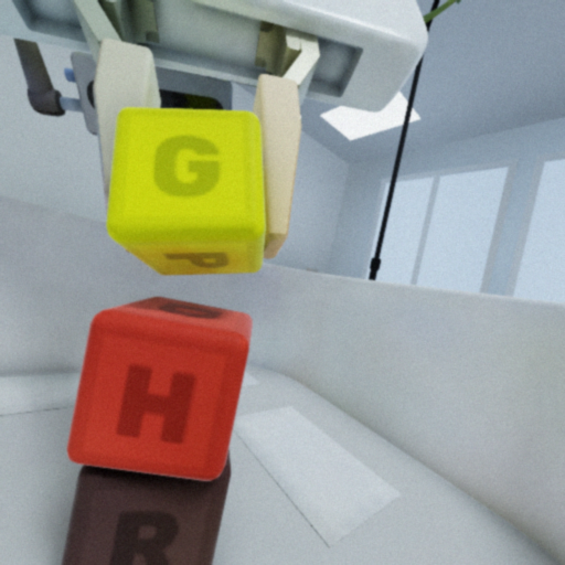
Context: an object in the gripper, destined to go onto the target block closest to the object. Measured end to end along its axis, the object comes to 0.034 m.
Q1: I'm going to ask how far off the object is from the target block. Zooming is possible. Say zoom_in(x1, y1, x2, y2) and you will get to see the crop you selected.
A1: zoom_in(20, 90, 330, 400)
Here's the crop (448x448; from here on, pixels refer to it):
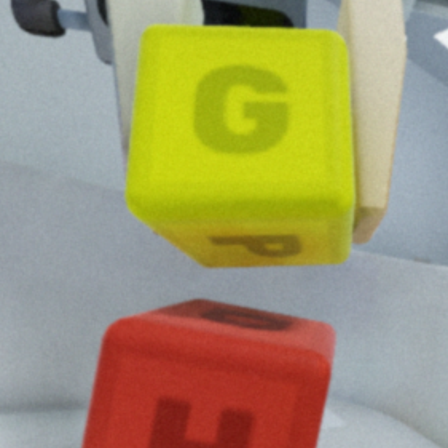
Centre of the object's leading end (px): (261, 247)
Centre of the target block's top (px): (248, 320)
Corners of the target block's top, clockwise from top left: (107, 315), (195, 295), (335, 322), (328, 357)
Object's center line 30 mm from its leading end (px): (263, 107)
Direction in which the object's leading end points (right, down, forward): [0.06, 0.97, -0.22]
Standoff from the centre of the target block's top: 13.9 mm
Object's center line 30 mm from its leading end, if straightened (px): (293, 88)
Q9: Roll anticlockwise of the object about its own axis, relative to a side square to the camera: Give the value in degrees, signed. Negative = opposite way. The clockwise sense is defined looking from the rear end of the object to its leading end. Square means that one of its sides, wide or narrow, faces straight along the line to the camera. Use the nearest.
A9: -11
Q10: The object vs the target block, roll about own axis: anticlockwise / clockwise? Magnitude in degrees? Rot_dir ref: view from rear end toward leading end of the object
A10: 0 degrees
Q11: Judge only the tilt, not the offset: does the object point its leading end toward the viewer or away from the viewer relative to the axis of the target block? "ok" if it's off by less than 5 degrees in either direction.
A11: Toward
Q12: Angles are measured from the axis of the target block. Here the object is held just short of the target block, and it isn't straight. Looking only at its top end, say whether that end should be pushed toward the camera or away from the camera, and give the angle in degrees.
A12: Toward the camera, 19°
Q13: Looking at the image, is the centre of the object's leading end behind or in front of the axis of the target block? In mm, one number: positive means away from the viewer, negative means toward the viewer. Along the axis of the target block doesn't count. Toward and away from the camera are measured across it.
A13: 0.1
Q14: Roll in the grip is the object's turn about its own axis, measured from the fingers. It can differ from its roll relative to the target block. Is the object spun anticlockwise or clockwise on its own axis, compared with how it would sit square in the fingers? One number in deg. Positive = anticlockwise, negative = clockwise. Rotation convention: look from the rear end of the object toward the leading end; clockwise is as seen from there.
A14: -10
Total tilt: 21 degrees
